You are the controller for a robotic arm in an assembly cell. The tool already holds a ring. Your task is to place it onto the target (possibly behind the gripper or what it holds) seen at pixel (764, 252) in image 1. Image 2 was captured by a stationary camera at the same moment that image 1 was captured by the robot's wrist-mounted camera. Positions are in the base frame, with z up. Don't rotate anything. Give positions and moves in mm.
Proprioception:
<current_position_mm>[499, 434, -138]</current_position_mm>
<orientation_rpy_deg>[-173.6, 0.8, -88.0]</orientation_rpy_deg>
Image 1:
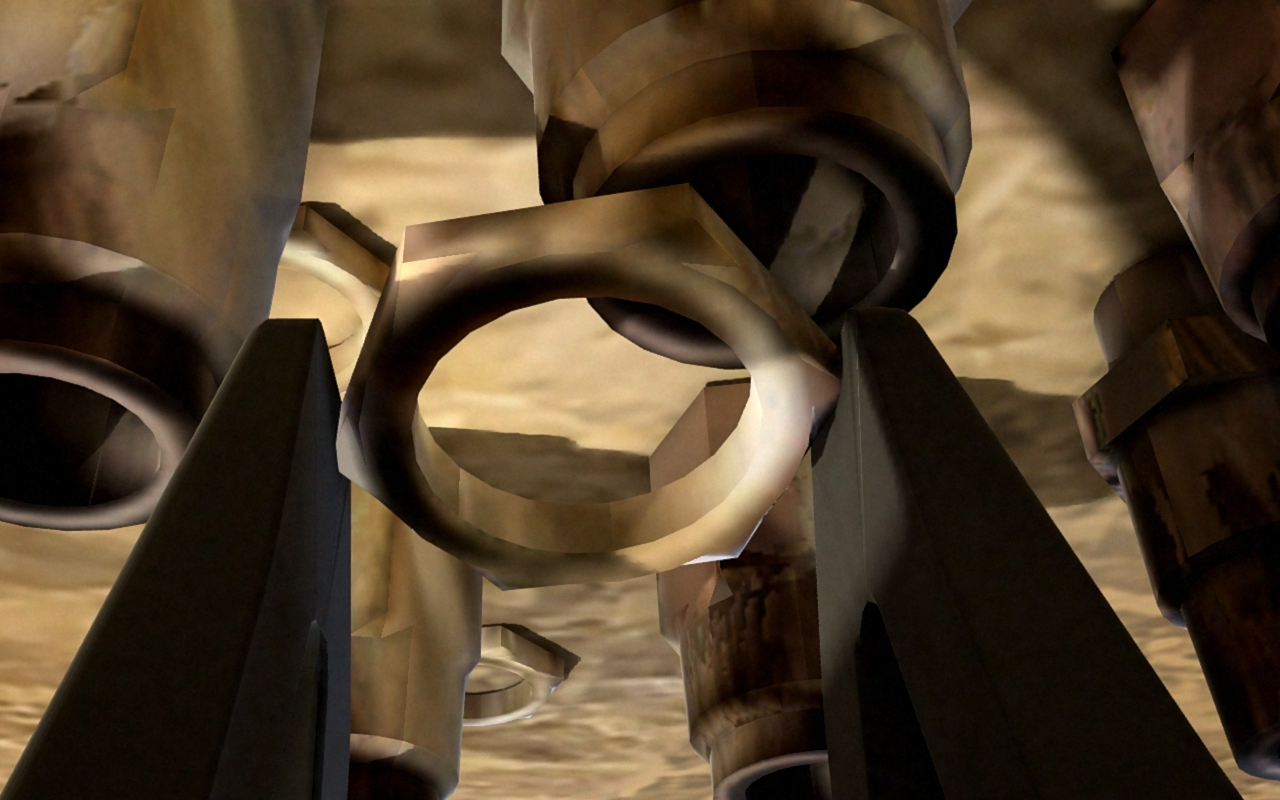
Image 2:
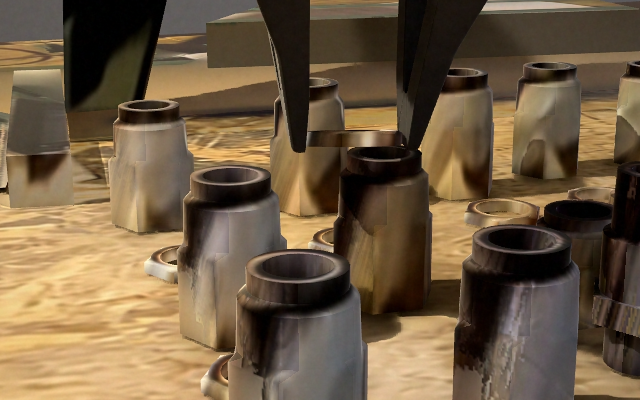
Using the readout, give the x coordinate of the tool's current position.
499
